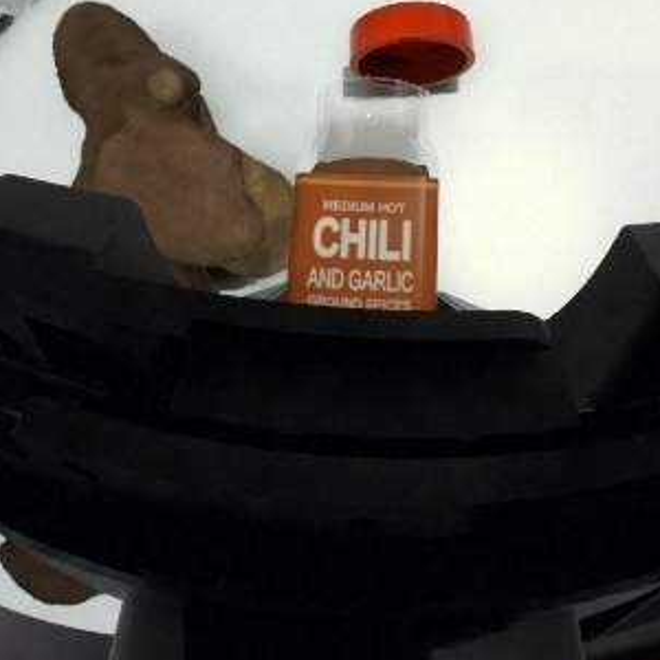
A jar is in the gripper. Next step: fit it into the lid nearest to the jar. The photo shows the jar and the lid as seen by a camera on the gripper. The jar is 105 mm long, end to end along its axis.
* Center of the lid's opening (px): (412, 65)
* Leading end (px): (374, 97)
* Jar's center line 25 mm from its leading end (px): (370, 169)
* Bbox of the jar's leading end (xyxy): [318, 76, 430, 114]
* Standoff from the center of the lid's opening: 11.5 mm
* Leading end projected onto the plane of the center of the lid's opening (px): (373, 65)
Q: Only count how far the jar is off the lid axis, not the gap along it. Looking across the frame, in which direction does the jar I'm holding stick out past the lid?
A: To the left.
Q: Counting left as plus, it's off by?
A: 13.6 mm
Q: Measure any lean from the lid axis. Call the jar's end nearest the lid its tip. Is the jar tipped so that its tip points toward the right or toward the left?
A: Its tip points toward the right.
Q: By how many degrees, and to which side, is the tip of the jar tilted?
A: 4.7° to the right
